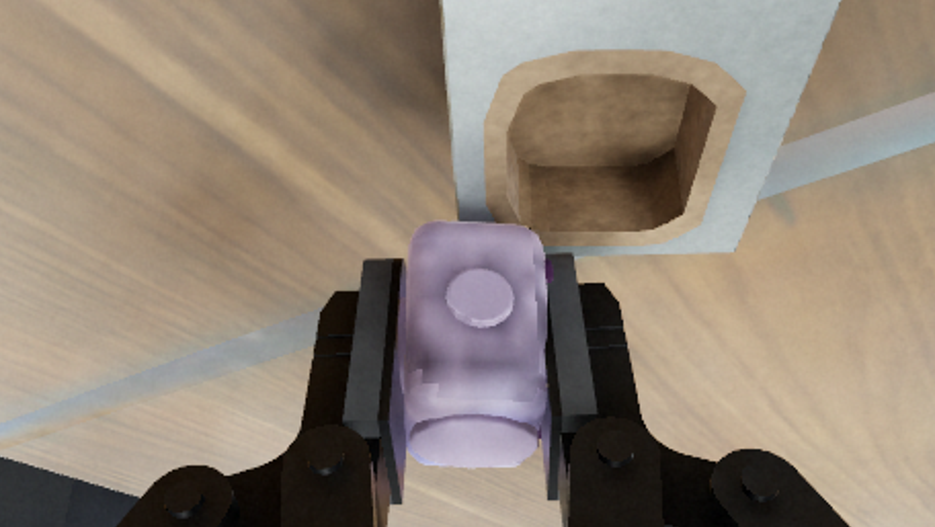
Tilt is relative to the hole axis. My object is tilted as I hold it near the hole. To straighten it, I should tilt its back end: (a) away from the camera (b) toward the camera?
a

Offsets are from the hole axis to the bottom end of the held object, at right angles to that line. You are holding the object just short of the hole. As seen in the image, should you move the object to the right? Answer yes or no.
Yes

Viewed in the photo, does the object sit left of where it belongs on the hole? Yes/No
Yes

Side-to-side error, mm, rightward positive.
-22.6 mm

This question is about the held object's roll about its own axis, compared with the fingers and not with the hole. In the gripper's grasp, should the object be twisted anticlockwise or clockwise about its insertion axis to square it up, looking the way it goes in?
Anticlockwise

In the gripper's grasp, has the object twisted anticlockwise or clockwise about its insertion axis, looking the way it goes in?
Clockwise

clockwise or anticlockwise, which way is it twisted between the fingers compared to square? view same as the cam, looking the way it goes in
clockwise

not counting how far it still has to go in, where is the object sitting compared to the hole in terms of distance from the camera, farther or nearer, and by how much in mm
farther, 21.8 mm
